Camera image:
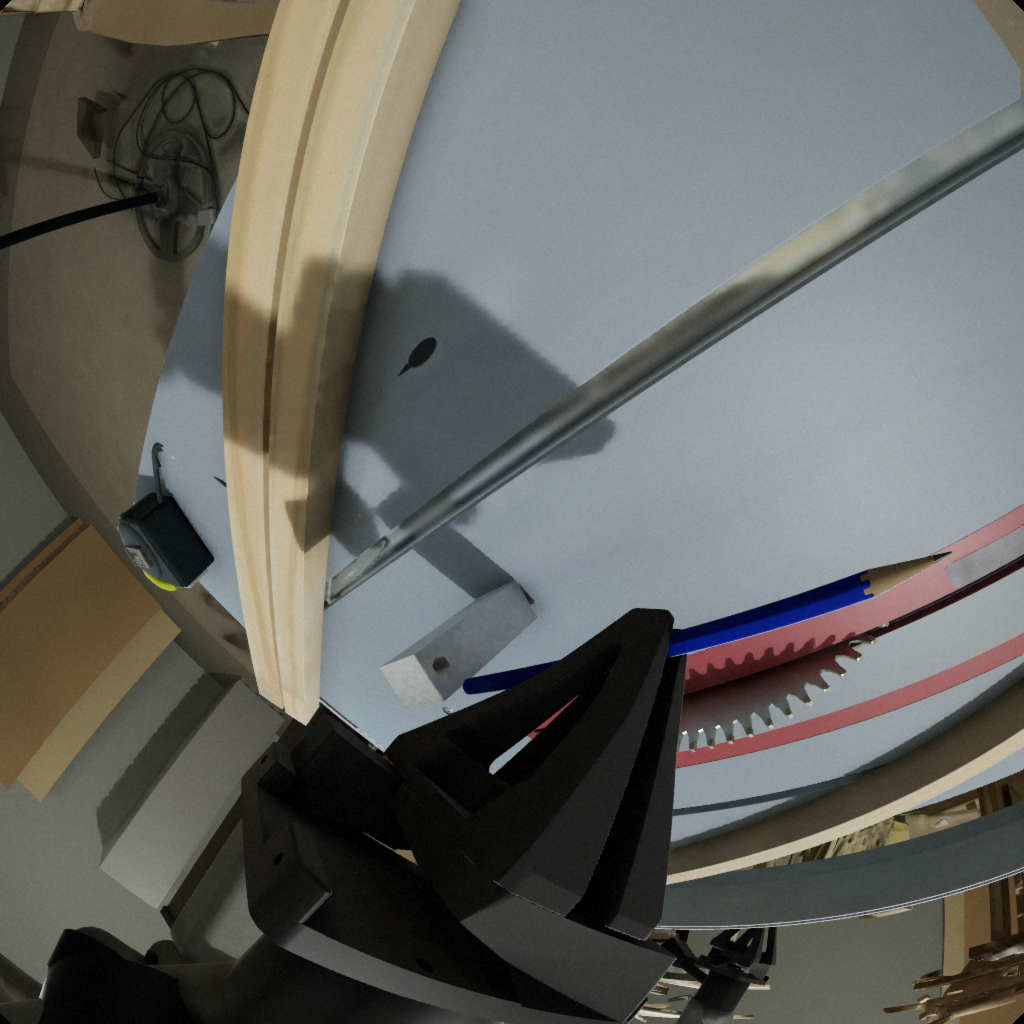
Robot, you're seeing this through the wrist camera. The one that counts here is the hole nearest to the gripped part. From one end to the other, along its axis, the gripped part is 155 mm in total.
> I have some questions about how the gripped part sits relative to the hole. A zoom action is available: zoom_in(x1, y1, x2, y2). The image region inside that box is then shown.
zoom_in(420, 640, 530, 750)
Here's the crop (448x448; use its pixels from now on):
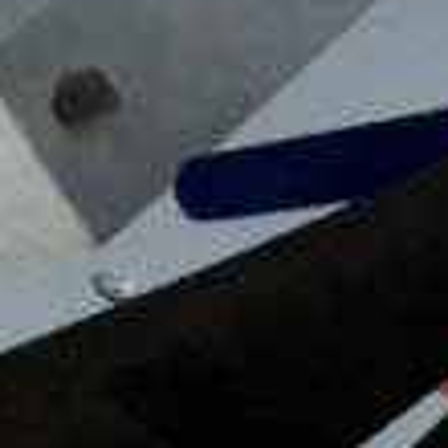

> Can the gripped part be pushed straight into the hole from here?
Not yet. Swing the gripped part's tail end 4° up in the image, pivoting on its leading end. Shift the gripped part 10 mm up in the image and 3 mm toward the camera. Then push it straight in.
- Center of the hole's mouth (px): (87, 107)
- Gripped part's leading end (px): (192, 191)
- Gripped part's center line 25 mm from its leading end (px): (385, 158)
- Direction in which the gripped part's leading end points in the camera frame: [-0.68, 0.36, 0.64]
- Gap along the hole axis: 7 mm
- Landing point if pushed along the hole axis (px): (142, 204)
